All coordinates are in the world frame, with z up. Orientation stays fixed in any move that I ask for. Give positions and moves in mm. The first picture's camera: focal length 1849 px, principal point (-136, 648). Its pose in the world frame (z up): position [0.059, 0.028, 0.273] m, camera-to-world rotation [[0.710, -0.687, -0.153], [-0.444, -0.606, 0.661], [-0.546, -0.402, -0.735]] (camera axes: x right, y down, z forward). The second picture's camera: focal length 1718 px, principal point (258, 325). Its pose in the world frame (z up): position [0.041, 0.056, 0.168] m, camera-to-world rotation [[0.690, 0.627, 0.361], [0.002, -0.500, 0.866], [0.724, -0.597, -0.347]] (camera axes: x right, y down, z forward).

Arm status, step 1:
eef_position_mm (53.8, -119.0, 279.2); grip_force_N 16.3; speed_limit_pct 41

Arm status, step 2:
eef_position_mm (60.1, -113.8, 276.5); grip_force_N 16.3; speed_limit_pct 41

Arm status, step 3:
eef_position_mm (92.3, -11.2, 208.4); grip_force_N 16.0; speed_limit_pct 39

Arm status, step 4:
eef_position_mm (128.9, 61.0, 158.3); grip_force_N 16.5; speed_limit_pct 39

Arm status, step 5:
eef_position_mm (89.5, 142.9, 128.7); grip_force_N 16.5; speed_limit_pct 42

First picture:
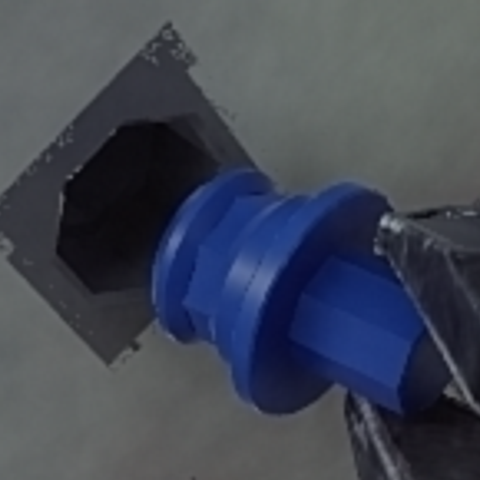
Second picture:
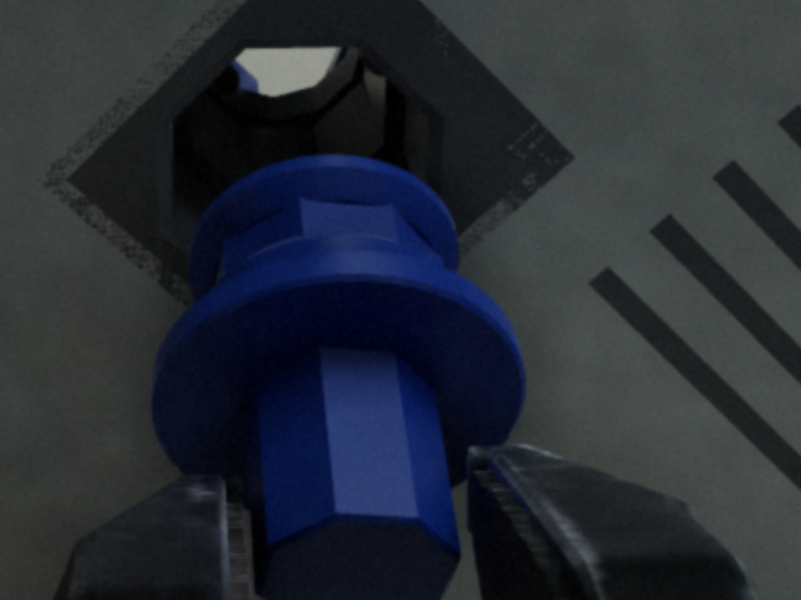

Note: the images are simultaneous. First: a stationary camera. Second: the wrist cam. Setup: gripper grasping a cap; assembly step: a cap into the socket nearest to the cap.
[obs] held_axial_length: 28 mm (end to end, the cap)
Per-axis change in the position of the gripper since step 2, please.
(29.4, 256.7, -147.8)
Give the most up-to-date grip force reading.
16.5 N
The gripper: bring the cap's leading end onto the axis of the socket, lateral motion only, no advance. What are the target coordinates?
(88.8, 142.9, 128.3)
